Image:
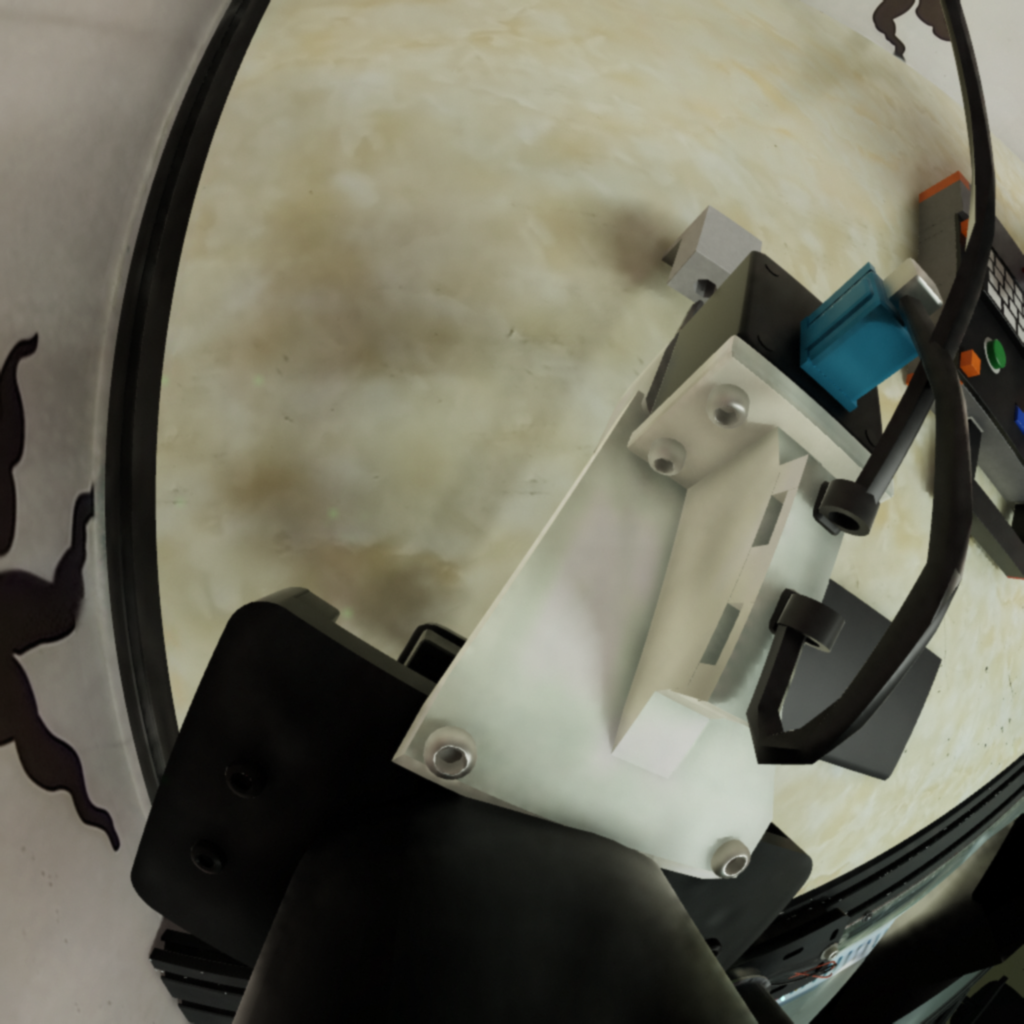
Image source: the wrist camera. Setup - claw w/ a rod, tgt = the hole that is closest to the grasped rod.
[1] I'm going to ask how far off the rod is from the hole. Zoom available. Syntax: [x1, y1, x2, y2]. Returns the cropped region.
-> [650, 250, 750, 350]
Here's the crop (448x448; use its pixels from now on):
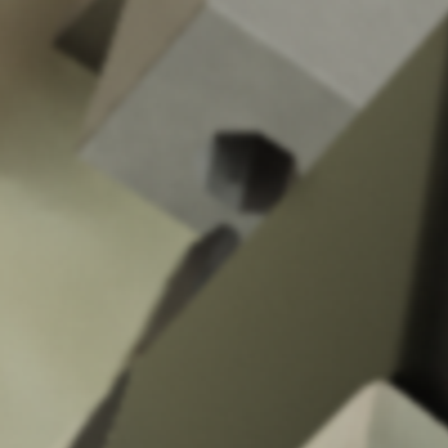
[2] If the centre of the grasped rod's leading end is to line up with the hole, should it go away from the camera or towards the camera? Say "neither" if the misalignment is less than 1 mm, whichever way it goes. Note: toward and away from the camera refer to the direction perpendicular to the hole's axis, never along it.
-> towards
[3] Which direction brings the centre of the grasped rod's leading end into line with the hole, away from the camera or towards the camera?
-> towards
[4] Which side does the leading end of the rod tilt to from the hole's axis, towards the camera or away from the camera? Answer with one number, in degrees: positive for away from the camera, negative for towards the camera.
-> -13
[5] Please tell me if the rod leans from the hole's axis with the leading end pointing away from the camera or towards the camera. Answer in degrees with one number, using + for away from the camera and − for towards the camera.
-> -13
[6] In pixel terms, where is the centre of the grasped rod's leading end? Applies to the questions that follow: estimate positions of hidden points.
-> (230, 231)
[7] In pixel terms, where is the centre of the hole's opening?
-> (248, 173)
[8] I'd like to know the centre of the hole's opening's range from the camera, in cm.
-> 18.9 cm
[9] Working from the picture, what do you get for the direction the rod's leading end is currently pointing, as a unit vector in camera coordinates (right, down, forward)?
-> [0.51, -0.86, 0.05]
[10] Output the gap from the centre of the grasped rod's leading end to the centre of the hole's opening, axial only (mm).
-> 5.0 mm
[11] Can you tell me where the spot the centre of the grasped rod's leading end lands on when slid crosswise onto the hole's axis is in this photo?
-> (238, 211)
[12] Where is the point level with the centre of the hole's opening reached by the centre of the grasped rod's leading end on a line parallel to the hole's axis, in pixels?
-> (240, 192)
